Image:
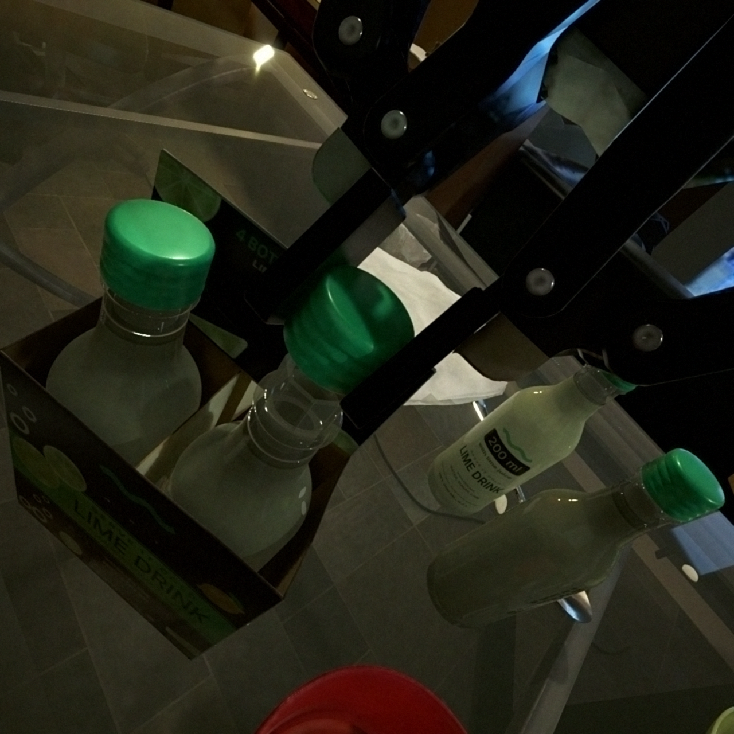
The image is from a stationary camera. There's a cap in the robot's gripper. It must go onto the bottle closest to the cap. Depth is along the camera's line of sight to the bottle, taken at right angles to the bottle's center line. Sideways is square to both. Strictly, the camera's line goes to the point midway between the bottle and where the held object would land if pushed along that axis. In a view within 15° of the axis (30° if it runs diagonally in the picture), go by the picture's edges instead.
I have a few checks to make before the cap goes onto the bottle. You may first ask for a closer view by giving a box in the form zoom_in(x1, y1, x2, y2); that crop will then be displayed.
zoom_in(270, 300, 430, 460)
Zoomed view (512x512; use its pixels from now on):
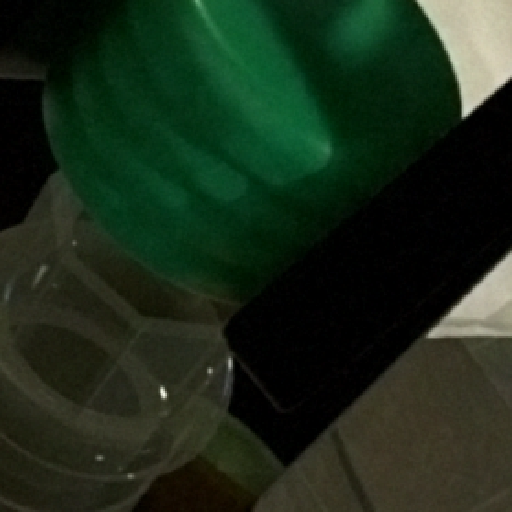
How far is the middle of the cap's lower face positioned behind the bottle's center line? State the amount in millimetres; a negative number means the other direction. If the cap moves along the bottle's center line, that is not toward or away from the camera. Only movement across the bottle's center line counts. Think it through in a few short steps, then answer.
Leading end at (194,163), bottle at (169,235)
Gap along the axis ≈ 8.3 mm
Pushed straight on, it lands at (149,229)
Its miss has a component of 5.5 px toward the viewer
Scale that way ≈ 8.9 px/mm
Offset = 5.5 / 8.9 = 0.6 mm
Answer: -0.6
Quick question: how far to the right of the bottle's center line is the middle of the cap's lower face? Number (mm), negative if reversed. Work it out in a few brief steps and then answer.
Leading end at (194,163), bottle at (169,235)
Gap along the axis ≈ 8.3 mm
Pushed straight on, it lands at (149,229)
Its miss has a component of 19.7 px to the left
Scale that way ≈ 12.79 px/mm
Offset = 19.7 / 12.79 = 1.5 mm
Answer: -1.5
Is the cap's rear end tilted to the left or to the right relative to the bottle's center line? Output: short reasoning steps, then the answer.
Leading end at (194,163)
10 mm back along its center line: (269,80)
If it were straight, that would be at (254,73)
The difference has a component of 16.7 px to the right
At about 14.34 px/mm, that's 16.7 / 14.34 = 1.2 mm
Its rear end leans asin(1.2 / 10) = 7° that way, so its leading end points to the left
Answer: Right
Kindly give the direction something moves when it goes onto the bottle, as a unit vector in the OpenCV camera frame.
[-0.47, 0.60, 0.64]
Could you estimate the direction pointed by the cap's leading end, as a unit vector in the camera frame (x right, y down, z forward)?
[-0.58, 0.56, 0.60]
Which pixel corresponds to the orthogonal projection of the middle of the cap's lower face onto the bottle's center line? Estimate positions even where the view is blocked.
(214,170)
